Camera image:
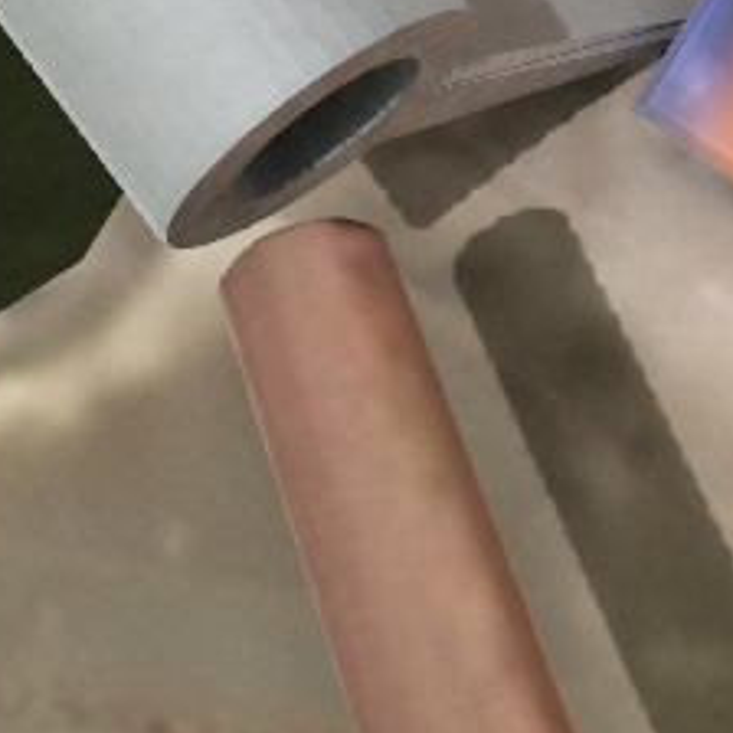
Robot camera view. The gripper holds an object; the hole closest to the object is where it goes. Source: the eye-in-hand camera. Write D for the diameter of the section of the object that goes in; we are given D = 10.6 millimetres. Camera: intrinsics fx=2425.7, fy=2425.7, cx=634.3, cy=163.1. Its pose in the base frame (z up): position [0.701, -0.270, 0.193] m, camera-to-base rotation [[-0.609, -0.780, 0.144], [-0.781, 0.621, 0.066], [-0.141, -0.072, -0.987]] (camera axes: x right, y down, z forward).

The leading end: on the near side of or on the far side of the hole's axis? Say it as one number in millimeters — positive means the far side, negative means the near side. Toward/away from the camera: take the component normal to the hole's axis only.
1.8
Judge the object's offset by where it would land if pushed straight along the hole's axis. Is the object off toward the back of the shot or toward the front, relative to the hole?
Toward the back
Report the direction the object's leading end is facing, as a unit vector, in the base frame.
[0.93, -0.22, -0.28]
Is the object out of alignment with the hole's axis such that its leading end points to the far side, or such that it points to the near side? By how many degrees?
14° to the far side
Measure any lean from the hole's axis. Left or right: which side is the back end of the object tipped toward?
Left
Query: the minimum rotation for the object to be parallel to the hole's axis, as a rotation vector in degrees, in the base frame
[0, -16, 13]
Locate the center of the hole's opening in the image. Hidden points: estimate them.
(326, 130)
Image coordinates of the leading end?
(297, 251)
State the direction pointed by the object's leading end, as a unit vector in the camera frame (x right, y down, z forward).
[-0.36, -0.85, 0.40]
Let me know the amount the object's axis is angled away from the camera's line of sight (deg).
66
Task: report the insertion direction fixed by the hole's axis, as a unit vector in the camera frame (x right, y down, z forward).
[-0.61, -0.78, 0.14]
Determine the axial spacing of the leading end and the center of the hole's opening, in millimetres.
4.2
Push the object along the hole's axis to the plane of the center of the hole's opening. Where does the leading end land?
(253, 193)
